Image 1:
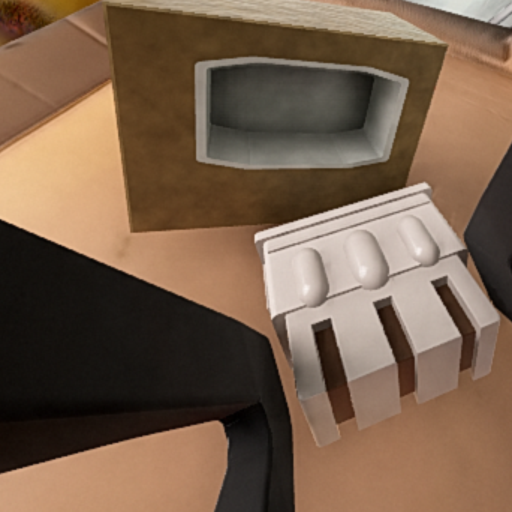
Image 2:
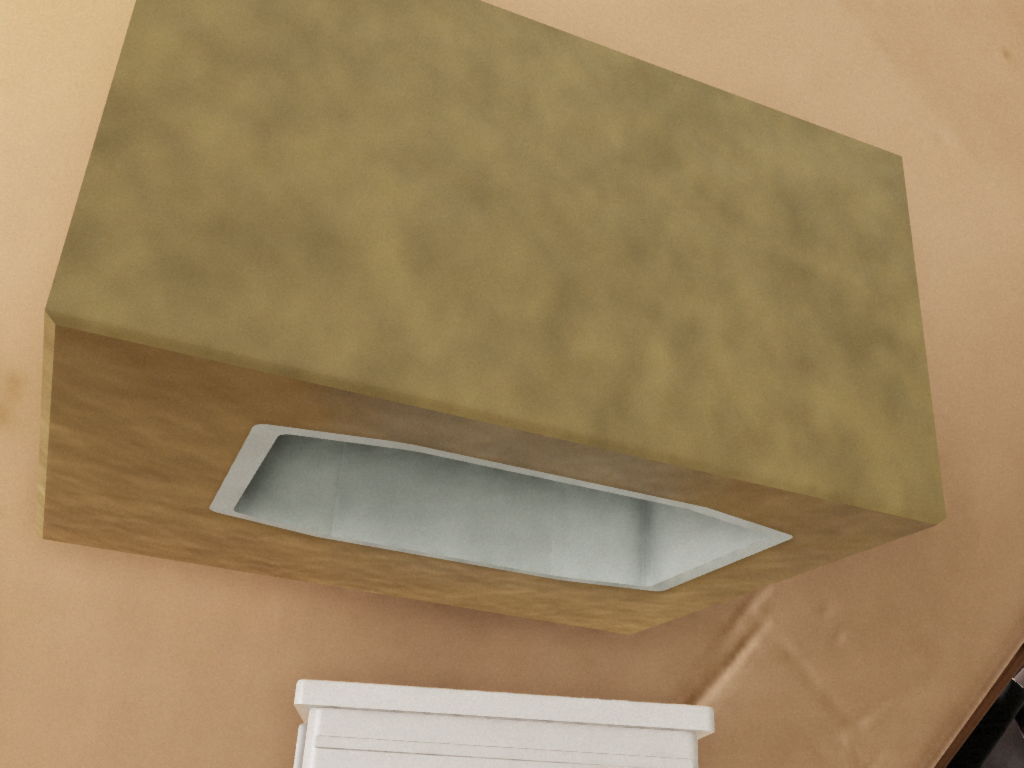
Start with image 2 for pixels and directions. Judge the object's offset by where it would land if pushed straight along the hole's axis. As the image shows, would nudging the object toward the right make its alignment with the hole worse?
Yes
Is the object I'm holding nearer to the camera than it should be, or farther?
It's farther than it should be.
